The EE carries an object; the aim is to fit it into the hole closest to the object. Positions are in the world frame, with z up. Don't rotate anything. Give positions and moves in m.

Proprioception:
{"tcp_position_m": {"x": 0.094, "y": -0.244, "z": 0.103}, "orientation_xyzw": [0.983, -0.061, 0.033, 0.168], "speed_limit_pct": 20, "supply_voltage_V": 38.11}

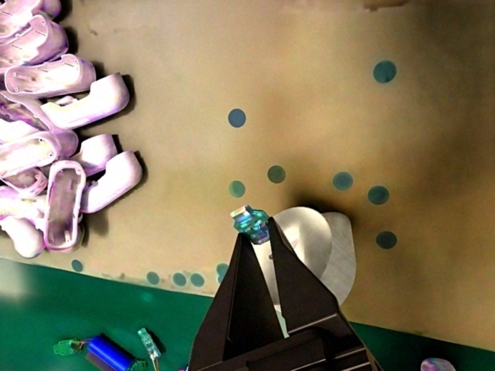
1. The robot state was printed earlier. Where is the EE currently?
{"x": 0.094, "y": -0.244, "z": 0.103}
